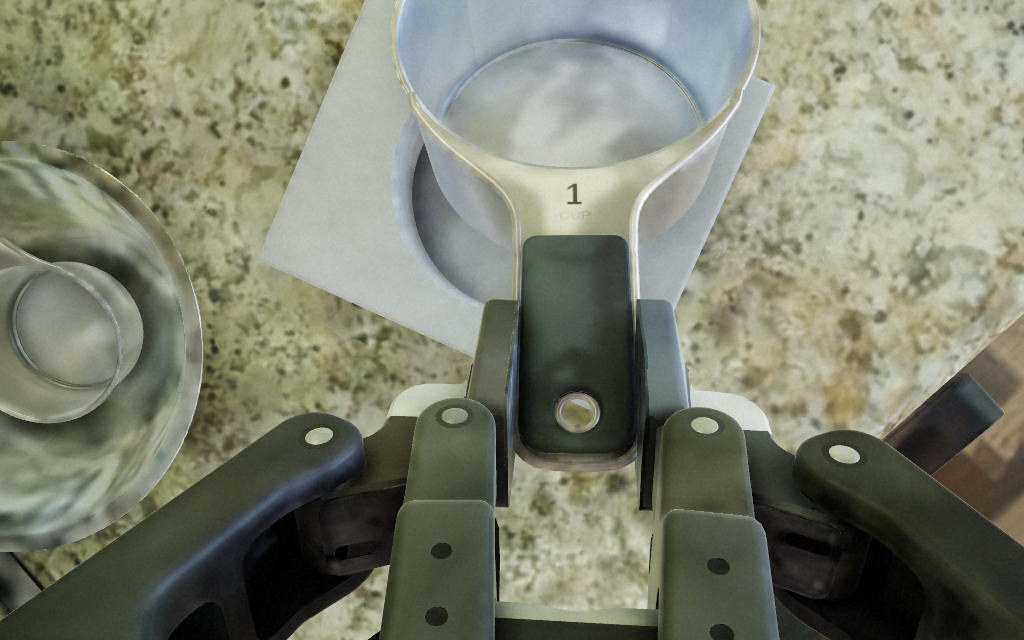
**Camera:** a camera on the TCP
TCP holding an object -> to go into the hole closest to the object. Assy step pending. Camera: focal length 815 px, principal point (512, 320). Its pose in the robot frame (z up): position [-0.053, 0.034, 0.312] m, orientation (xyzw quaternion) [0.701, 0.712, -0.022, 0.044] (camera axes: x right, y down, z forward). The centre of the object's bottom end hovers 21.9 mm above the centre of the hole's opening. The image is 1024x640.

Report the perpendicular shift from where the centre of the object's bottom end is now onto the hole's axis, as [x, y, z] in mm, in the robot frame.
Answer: [8.4, -15.7, 0.0]

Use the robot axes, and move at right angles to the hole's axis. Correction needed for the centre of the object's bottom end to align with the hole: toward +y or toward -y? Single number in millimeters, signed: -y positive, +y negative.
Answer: 16

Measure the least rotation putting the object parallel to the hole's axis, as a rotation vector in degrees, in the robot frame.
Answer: [2, 27, 0]

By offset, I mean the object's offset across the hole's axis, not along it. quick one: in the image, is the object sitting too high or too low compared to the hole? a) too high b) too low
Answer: a

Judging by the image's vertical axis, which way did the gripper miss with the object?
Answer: Up

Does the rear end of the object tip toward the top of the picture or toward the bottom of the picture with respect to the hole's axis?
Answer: up

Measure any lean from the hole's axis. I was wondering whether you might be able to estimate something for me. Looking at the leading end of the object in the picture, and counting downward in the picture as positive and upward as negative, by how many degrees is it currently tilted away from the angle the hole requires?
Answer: +27°

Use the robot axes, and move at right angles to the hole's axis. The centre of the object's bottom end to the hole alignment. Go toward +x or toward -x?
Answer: +x

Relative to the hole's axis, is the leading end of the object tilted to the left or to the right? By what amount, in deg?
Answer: left, 2 degrees

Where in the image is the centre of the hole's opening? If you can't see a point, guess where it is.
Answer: (521, 182)

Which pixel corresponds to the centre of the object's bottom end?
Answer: (570, 142)

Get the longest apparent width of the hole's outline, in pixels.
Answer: 269 px

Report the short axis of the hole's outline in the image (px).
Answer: 263 px

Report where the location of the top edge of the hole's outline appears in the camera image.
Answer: (521, 47)

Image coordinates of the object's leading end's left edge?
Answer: (433, 142)

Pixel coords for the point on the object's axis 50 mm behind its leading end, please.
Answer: (573, 7)

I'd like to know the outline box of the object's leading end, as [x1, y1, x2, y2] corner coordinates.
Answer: [434, 38, 710, 262]

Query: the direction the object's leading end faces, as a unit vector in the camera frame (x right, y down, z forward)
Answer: [0.05, 0.43, 0.90]

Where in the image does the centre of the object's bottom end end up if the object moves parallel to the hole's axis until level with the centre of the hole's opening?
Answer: (571, 155)

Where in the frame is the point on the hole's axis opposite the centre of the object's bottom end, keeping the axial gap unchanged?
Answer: (515, 171)

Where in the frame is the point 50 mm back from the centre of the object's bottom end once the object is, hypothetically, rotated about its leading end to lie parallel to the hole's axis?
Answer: (565, 101)
